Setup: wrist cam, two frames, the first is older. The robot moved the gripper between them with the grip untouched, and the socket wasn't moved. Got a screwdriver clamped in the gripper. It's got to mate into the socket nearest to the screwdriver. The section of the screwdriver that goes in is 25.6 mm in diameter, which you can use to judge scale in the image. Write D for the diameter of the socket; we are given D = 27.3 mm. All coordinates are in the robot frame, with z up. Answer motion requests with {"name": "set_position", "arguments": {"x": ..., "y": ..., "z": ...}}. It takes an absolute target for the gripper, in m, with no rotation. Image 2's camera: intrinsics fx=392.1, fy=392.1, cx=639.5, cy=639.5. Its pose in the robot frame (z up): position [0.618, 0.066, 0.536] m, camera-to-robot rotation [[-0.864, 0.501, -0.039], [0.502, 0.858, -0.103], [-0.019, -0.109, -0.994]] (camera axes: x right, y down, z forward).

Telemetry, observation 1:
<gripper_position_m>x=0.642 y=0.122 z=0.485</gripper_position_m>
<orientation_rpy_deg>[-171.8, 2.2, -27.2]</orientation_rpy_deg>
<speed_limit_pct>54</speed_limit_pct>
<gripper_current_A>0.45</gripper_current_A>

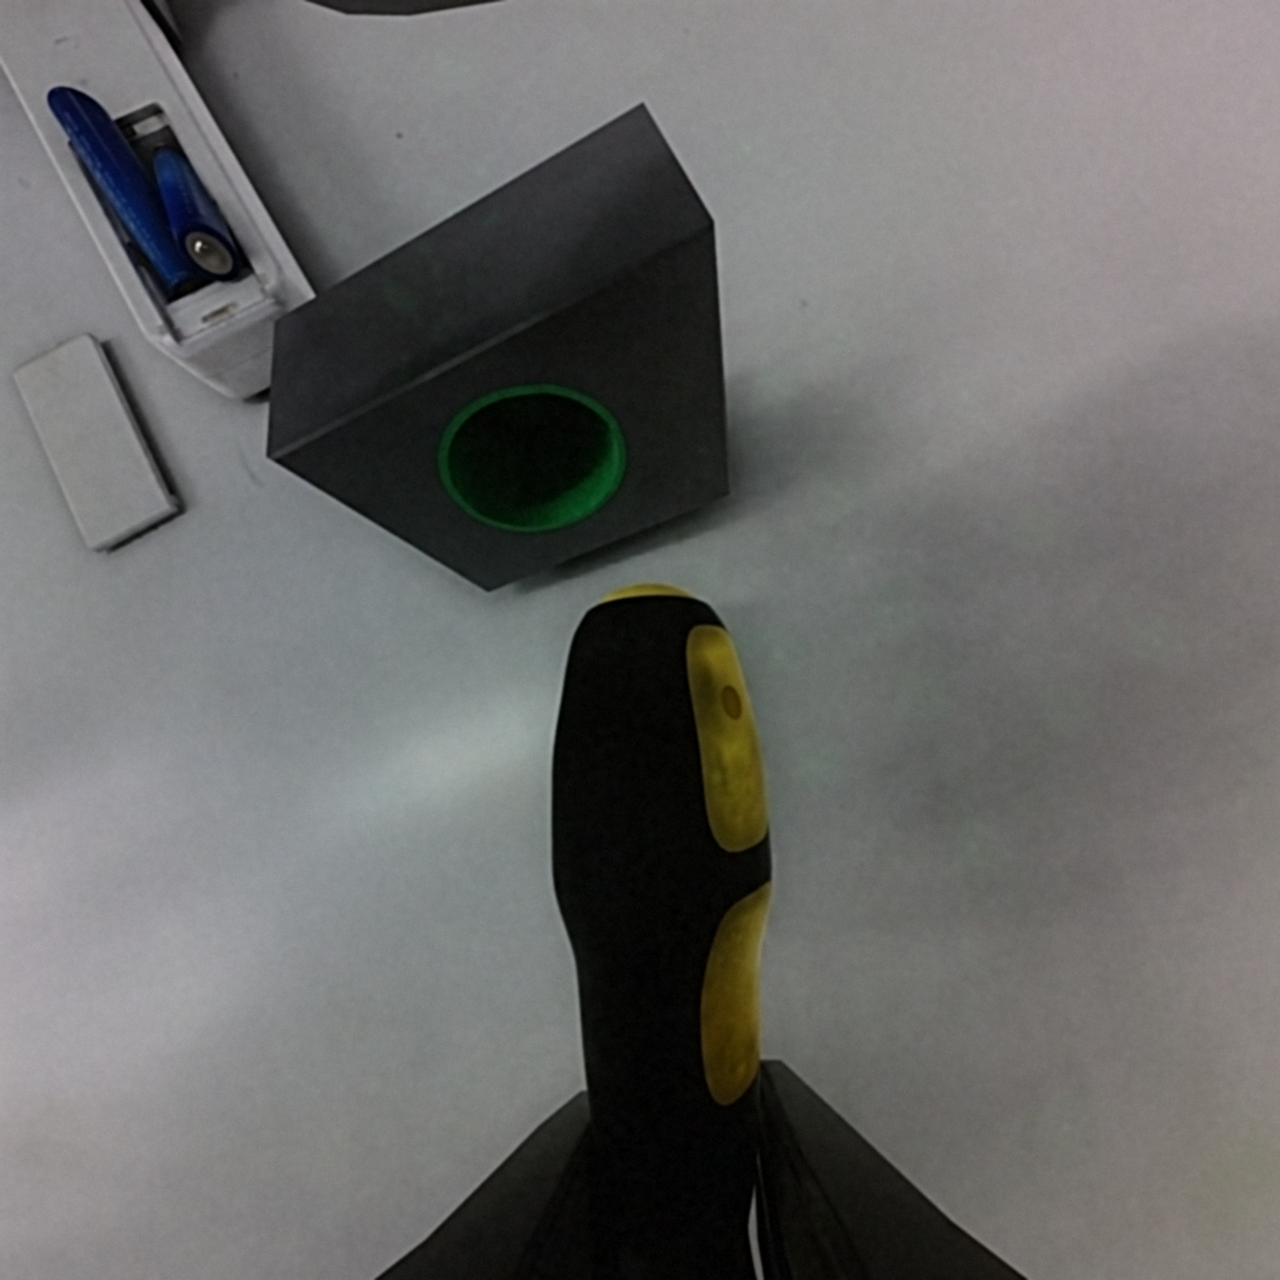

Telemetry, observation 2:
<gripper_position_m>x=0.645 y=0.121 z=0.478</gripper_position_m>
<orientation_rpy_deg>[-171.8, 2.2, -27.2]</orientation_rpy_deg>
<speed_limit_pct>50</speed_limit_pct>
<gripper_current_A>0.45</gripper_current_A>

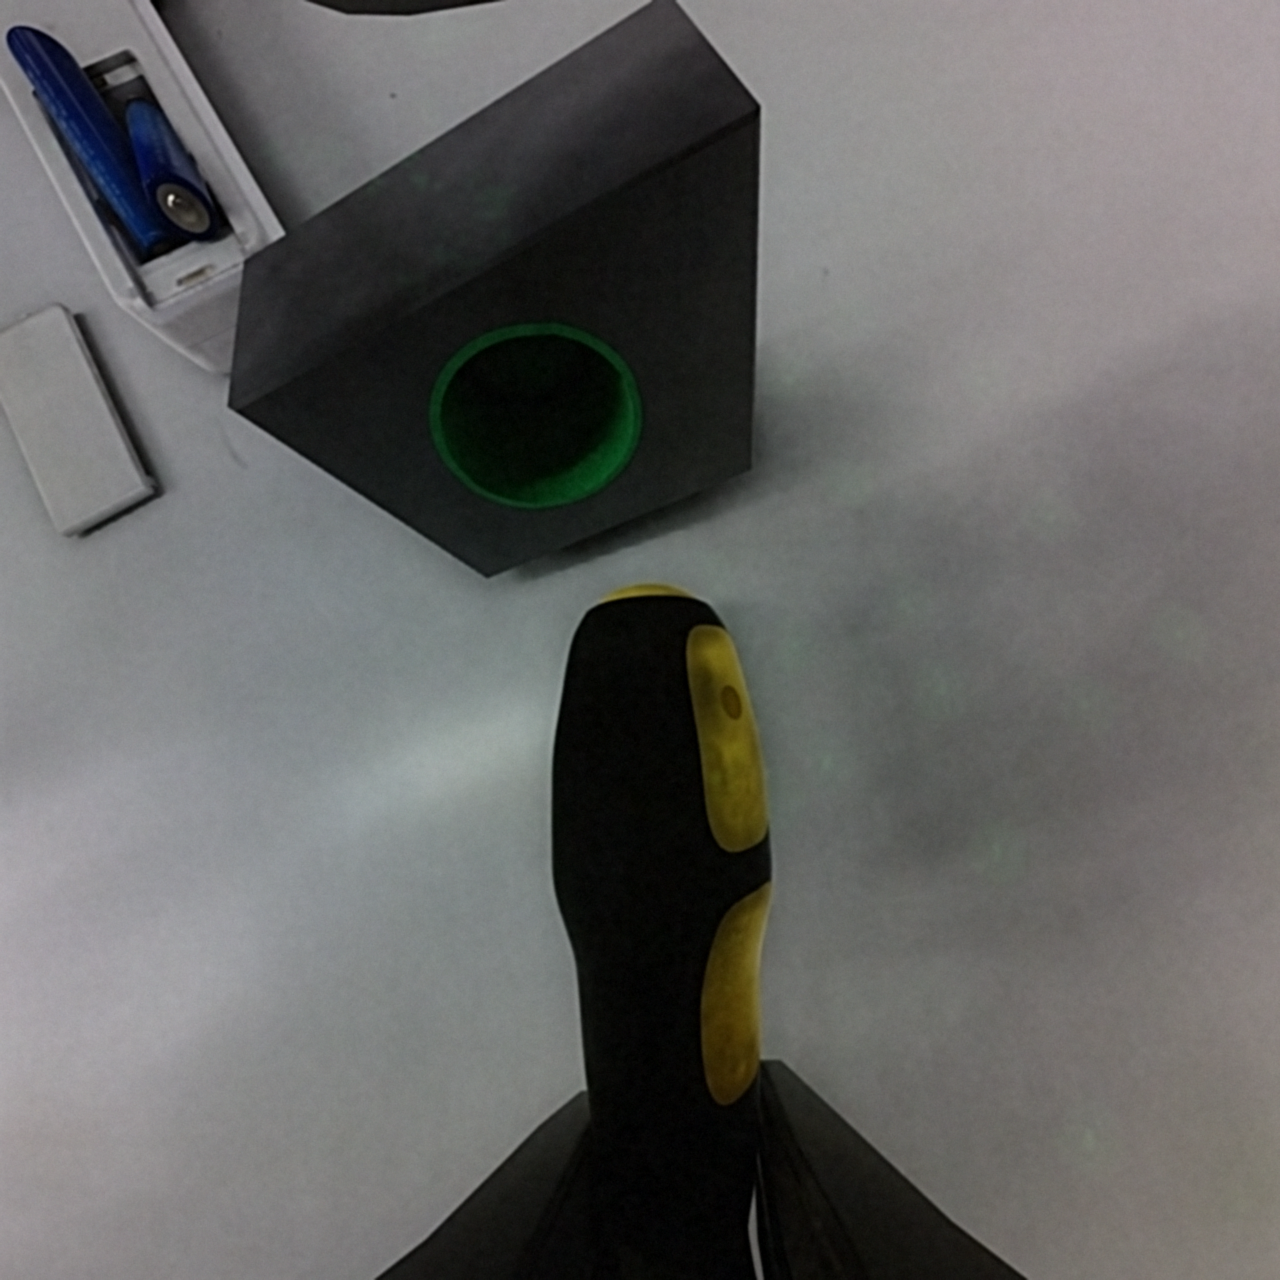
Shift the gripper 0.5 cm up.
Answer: {"name": "set_position", "arguments": {"x": 0.645, "y": 0.121, "z": 0.483}}
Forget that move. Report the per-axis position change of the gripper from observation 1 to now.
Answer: x=0.003 y=-0.001 z=-0.007
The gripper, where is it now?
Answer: x=0.645 y=0.121 z=0.478
